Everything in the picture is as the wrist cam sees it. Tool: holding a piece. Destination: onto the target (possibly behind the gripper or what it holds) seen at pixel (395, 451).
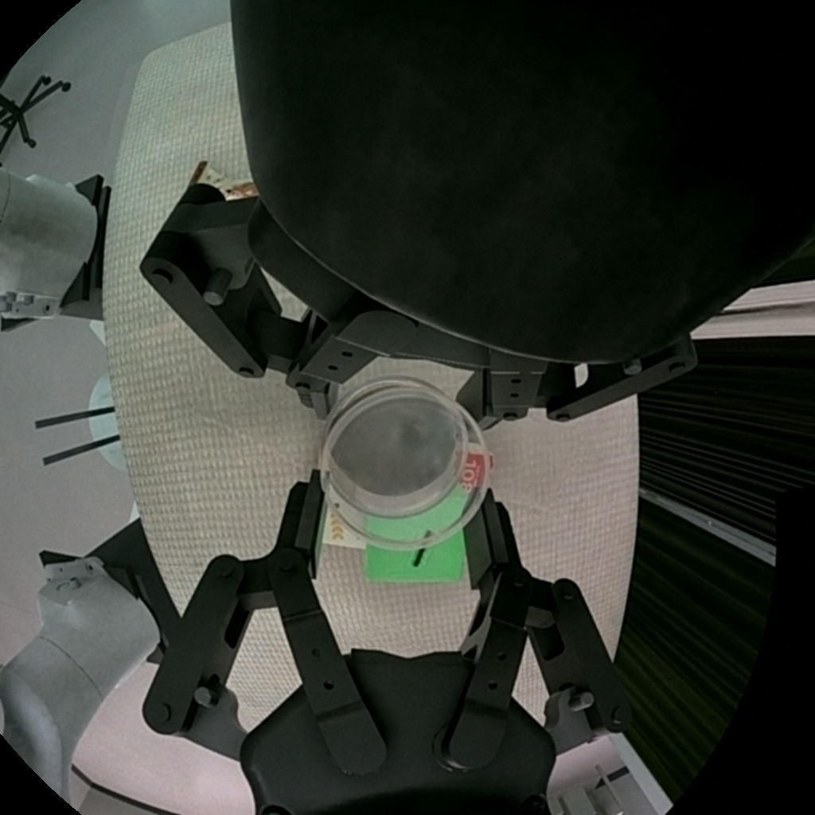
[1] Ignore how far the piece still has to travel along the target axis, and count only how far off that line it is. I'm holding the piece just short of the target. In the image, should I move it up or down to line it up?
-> up
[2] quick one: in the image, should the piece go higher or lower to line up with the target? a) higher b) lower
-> a
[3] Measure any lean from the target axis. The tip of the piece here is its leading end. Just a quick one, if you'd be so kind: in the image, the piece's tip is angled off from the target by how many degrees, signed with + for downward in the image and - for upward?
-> -3°
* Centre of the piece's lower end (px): (405, 470)
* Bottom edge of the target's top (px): (396, 520)
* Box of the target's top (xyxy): [319, 374, 469, 520]
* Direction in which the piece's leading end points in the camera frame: [-0.12, -0.15, 0.98]
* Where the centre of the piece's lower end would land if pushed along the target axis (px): (404, 465)
